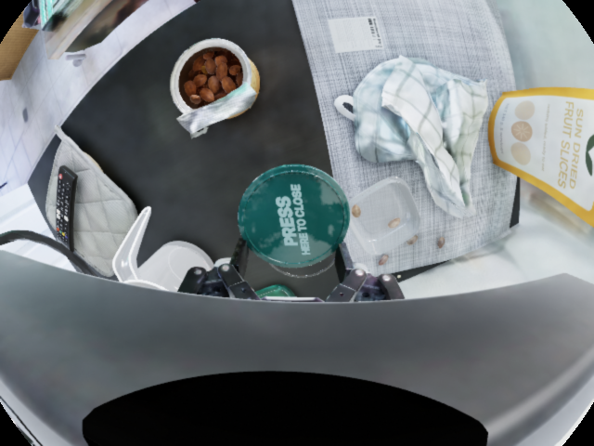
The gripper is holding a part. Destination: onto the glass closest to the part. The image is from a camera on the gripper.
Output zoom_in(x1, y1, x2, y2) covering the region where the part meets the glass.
zoom_in(140, 60, 420, 340)
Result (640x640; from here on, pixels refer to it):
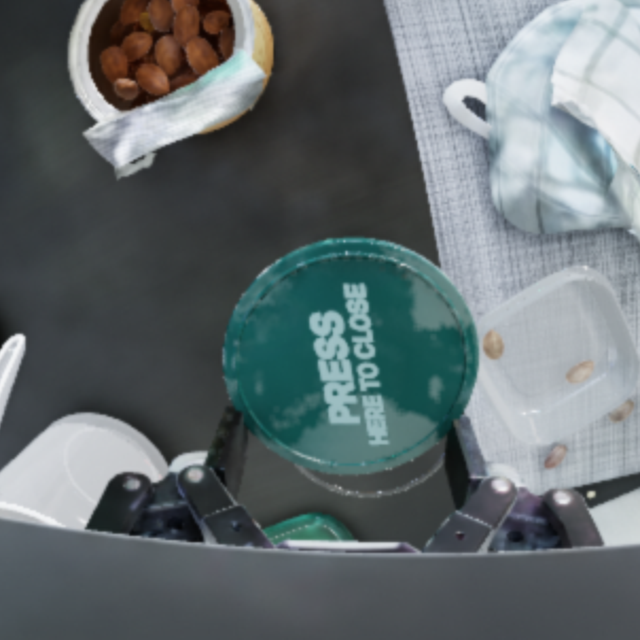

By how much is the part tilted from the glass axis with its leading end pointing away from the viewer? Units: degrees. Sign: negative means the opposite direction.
-1

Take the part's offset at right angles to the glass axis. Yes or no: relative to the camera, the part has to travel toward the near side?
No
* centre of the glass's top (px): (368,424)
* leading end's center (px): (351,363)
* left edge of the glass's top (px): (275,424)
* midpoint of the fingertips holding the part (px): (347,419)
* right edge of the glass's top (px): (461,423)
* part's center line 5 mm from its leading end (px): (350,369)
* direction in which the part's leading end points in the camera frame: [-0.01, -0.44, 0.90]
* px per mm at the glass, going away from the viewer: 2.2
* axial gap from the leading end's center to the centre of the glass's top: 9 mm
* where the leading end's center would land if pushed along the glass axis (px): (351,353)
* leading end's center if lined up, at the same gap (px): (369,436)
